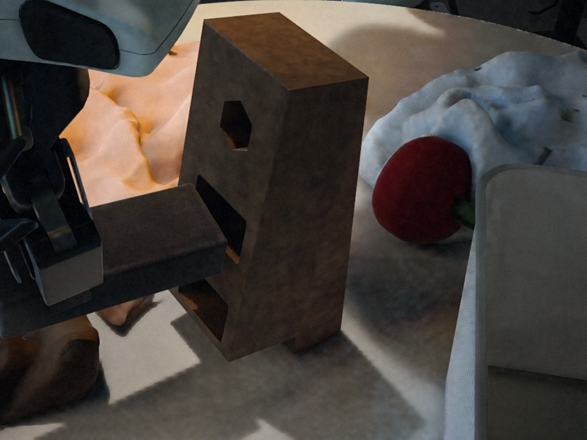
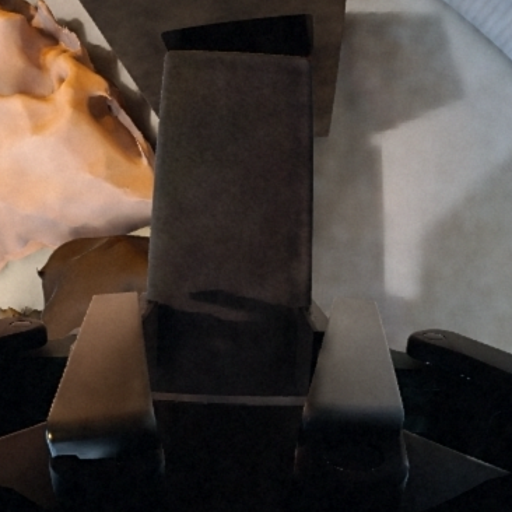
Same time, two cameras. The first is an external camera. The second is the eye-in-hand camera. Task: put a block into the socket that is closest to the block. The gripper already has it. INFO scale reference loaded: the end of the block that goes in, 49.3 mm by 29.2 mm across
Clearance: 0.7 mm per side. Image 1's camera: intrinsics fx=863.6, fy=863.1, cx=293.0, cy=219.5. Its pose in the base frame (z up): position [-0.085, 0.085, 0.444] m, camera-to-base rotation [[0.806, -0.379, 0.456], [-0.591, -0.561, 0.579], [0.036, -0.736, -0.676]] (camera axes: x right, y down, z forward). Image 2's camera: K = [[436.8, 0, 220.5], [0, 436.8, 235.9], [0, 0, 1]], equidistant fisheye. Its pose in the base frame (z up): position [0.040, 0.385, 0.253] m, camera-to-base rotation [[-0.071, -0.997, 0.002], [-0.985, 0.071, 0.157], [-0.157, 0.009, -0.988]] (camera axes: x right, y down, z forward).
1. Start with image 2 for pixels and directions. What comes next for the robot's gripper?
Tilt the block's tail end 5° right and 6° closer to the camera, pivoting on its leading end. Turn it 9° counterclockwise, as seen from its tail end. Shift the block 1.8 mm right and 7.5 mm closer to the camera. Then slide it straight in.
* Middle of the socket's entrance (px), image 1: (217, 218)
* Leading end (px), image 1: (207, 227)
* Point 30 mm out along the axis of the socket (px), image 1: (172, 230)
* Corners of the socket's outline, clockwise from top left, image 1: (198, 172), (247, 222), (237, 265), (190, 215)
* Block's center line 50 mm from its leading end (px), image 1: (125, 249)
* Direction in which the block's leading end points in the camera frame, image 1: [0.85, -0.24, 0.46]
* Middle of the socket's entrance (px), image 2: (241, 47)
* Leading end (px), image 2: (237, 68)
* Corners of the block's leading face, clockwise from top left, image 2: (165, 47), (311, 54), (298, 88), (174, 83)
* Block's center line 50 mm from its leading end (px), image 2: (232, 204)
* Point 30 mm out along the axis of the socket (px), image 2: (246, 122)
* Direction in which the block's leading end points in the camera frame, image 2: [0.05, -0.99, 0.09]
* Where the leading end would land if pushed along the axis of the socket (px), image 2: (237, 59)
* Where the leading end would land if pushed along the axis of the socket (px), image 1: (213, 226)

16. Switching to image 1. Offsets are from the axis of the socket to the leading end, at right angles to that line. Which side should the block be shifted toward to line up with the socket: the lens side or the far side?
the lens side

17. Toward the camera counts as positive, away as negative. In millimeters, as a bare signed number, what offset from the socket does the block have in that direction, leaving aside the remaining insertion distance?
-6.8
